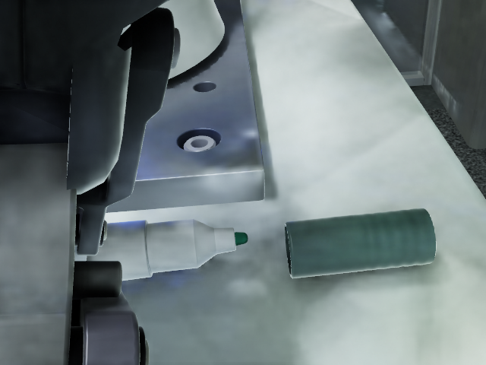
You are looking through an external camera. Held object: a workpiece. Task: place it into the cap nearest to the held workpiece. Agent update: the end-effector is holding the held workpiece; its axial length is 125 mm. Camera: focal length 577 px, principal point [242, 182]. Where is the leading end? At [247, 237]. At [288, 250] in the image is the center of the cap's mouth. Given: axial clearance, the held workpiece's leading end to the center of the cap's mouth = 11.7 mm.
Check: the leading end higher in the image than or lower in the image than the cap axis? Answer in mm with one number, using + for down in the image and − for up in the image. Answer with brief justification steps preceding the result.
Leading end at [247, 237], cap at [288, 250]
Gap along the axis ≈ 11.7 mm
Pushed straight in, it lands at [285, 233]
Its miss has a component of 16.6 px up in the image
Scale that way ≈ 3.31 px/mm
Offset = 16.6 / 3.31 = 5.0 mm
=> -5.0
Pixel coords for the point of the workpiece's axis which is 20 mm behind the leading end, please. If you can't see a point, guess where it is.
[182, 244]
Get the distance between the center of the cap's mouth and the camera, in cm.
17.6 cm
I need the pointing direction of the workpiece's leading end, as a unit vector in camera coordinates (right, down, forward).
[0.99, -0.10, 0.06]
